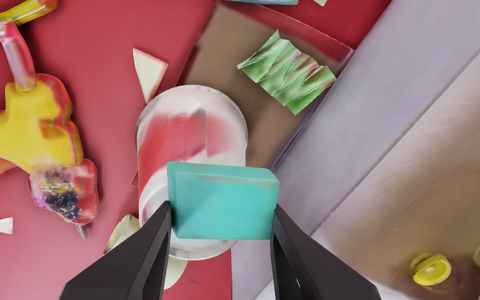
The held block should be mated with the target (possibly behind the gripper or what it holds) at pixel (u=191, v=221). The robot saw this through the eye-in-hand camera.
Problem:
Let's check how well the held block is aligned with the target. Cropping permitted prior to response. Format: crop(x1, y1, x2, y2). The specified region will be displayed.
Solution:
crop(110, 40, 370, 300)
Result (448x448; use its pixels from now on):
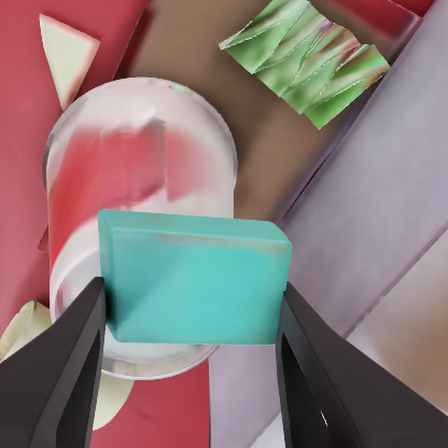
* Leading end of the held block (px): (186, 270)
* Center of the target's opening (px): (141, 313)
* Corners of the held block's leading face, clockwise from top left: (97, 208), (279, 211), (265, 325), (103, 323)
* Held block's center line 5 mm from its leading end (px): (186, 282)
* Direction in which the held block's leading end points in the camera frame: [-0.05, -0.55, 0.83]
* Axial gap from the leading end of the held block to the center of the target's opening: 4 mm
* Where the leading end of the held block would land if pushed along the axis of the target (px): (187, 262)

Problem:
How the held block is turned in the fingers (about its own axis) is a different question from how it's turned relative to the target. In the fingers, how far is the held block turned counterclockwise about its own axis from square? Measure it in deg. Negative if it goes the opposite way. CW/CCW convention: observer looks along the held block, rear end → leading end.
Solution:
0

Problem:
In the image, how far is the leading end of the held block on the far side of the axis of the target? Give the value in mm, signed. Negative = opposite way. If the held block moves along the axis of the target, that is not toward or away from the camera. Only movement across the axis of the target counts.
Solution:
-19

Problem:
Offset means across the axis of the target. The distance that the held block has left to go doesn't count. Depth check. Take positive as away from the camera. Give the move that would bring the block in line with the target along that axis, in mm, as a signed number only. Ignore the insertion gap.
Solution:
+19

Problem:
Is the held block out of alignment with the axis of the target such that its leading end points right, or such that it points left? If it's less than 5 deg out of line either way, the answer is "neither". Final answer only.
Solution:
neither

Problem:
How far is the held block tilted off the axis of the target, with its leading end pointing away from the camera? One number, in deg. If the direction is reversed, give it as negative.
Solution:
-3

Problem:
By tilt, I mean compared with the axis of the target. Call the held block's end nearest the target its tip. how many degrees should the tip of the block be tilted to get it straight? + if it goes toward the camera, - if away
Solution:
-3°

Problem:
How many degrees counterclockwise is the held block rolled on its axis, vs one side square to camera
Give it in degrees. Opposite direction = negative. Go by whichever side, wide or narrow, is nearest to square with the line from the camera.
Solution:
-2
